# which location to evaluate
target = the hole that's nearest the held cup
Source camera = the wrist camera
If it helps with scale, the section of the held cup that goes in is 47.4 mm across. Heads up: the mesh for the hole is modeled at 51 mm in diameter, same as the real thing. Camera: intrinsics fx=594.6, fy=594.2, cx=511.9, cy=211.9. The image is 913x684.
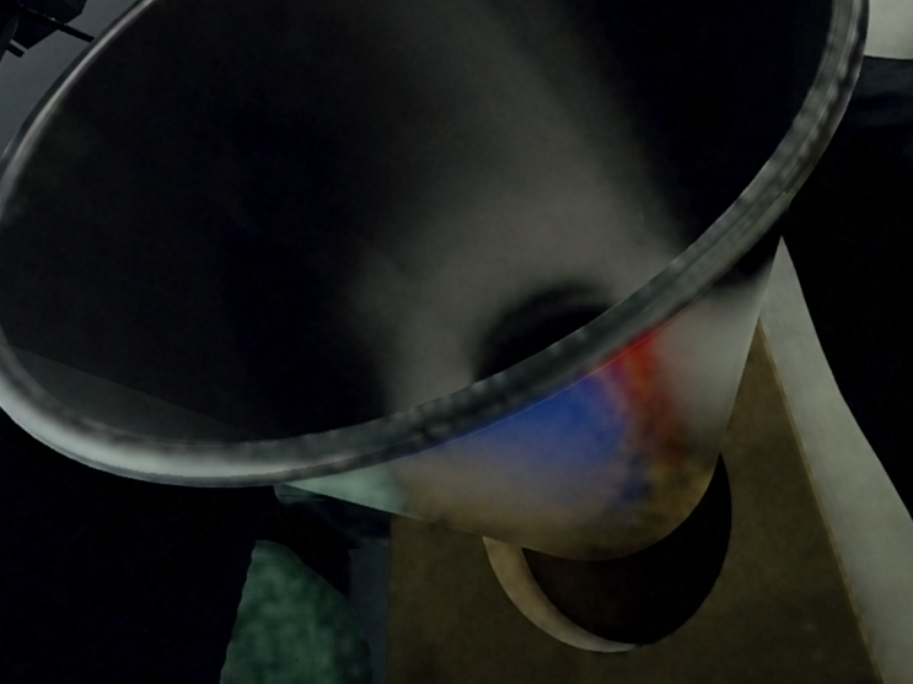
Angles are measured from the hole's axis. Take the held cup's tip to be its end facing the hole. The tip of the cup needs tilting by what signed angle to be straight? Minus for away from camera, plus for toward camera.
+5°
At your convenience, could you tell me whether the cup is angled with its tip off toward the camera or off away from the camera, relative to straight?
Away
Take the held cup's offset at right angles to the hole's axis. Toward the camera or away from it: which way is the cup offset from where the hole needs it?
Toward
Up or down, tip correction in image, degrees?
Up 9°
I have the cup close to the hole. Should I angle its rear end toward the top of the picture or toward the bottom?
Bottom
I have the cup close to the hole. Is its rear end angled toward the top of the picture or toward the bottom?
Top
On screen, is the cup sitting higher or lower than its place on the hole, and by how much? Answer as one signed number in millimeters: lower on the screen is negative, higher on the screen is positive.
+11.1 mm
